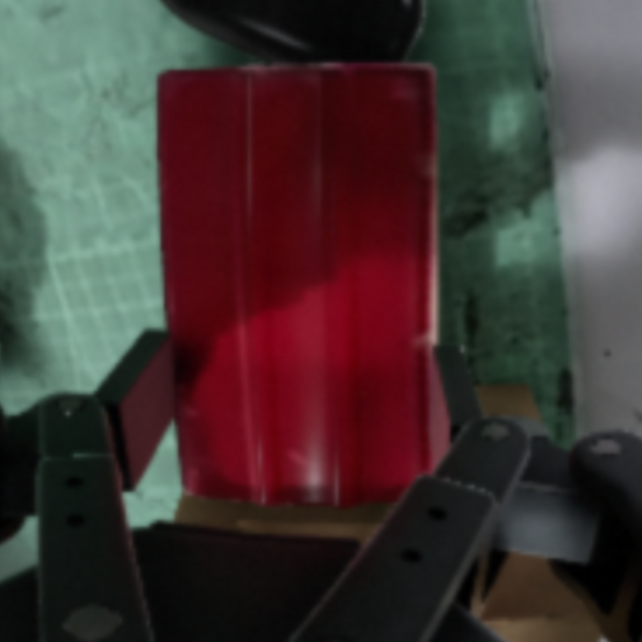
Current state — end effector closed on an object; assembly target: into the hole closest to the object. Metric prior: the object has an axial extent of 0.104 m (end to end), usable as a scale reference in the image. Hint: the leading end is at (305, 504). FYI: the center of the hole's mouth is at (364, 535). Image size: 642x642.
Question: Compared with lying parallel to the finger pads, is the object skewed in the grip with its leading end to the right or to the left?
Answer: right
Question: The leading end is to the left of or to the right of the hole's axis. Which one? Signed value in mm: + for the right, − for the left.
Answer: -14.0
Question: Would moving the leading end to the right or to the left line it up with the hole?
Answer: right
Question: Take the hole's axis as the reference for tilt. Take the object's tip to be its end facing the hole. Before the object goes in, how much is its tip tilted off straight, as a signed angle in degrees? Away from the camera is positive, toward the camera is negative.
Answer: -12°
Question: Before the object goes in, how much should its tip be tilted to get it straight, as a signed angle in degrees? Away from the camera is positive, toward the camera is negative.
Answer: +12°
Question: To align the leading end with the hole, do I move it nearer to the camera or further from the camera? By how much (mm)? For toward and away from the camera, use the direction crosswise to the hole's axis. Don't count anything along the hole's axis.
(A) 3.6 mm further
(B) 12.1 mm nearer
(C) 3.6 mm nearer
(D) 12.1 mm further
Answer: C
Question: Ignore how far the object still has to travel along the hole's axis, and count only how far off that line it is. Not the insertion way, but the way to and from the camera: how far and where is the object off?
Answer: 3.6 mm too far from the camera
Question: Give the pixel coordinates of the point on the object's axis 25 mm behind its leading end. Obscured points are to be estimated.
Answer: (300, 413)
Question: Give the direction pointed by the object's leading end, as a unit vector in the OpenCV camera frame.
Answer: [0.01, 1.00, 0.05]
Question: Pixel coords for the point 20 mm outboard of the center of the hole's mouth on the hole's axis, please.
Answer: (364, 475)
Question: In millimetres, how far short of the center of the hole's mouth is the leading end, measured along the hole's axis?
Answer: 8.1 mm
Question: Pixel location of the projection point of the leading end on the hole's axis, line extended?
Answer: (364, 512)
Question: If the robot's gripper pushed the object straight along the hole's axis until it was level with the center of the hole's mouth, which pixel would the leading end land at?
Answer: (307, 527)
